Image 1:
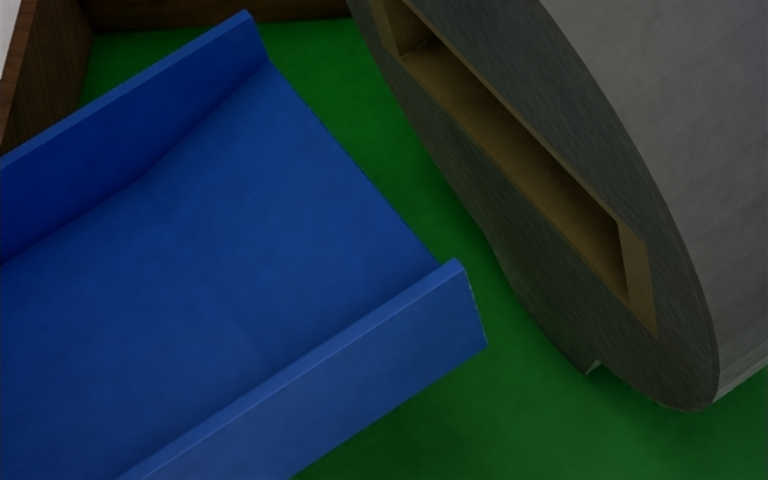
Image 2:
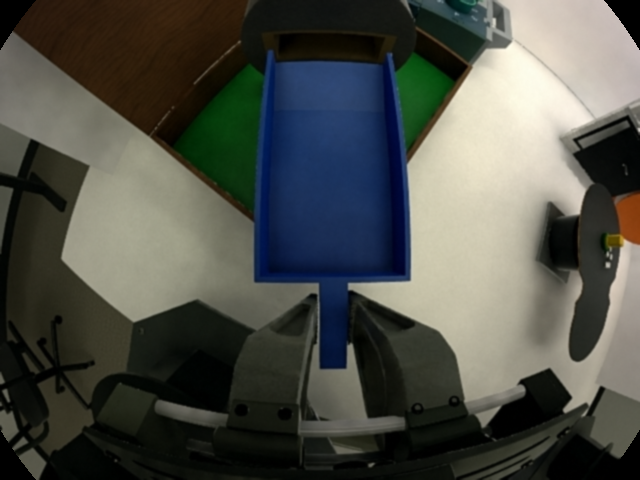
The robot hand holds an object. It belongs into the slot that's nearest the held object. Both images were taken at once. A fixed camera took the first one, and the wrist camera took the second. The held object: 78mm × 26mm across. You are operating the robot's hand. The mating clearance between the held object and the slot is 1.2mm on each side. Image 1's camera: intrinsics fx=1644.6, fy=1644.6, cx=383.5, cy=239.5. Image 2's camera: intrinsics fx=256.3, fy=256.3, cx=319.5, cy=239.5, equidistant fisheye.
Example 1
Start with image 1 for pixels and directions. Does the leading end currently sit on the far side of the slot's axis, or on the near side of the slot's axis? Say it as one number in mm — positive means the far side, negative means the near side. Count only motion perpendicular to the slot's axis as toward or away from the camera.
-9
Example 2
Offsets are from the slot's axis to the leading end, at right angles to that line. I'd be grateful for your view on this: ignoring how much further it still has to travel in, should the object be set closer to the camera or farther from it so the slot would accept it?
farther
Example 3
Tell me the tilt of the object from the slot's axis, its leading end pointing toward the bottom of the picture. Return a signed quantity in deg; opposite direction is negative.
1
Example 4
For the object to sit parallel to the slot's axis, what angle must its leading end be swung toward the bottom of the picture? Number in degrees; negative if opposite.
-1
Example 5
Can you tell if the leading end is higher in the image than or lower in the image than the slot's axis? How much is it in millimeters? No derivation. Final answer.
8 mm higher
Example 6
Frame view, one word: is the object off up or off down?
up
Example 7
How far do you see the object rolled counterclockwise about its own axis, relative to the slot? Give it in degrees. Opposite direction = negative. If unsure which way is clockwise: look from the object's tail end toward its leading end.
1
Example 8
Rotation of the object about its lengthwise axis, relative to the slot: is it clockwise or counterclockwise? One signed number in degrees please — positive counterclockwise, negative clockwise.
1
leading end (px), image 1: (362, 170)
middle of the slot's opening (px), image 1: (497, 131)
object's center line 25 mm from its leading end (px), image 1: (249, 242)
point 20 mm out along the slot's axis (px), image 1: (413, 187)
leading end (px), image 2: (329, 61)
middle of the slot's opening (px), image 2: (328, 45)
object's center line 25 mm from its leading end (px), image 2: (330, 89)
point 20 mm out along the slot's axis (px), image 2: (329, 64)
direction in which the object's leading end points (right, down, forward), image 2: [0.00, -1.00, 0.05]
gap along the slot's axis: 28 mm
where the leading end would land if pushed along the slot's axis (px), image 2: (328, 34)
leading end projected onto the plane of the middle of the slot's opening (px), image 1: (484, 90)
